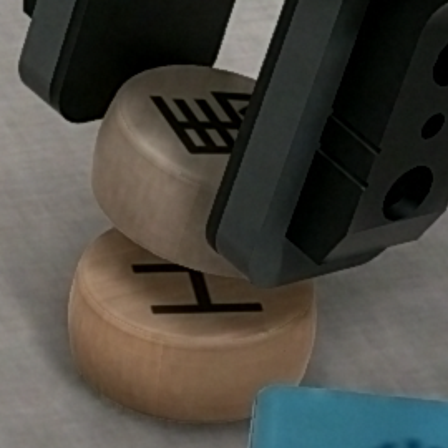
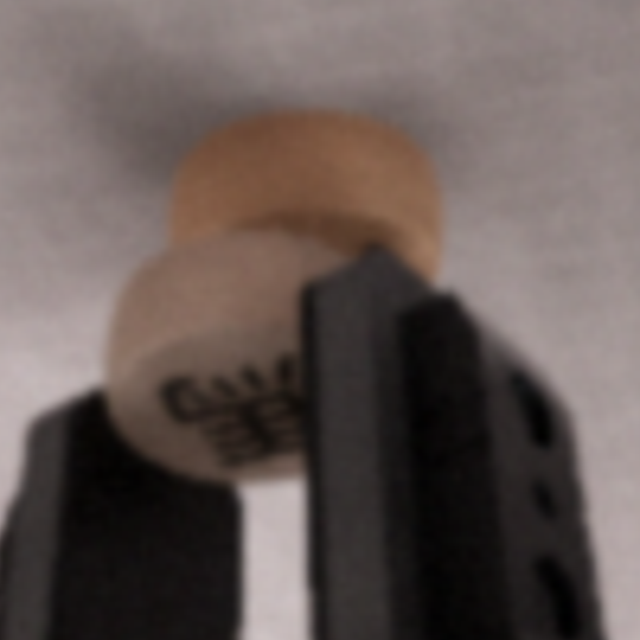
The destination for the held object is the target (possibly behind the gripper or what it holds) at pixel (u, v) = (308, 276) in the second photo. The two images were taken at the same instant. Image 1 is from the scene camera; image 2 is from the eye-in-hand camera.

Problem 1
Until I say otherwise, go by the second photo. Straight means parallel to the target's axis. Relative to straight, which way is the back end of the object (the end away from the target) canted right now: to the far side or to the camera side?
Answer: Camera side
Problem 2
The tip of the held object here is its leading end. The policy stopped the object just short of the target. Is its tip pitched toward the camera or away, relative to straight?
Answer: Its tip is pitched away from the camera.
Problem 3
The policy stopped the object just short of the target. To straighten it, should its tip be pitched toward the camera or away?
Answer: Its tip should be pitched toward the camera.
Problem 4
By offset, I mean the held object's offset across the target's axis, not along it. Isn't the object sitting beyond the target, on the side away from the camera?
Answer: No
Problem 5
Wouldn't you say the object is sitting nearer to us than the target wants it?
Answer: Yes
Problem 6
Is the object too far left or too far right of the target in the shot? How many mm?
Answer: Left, 5.1 mm
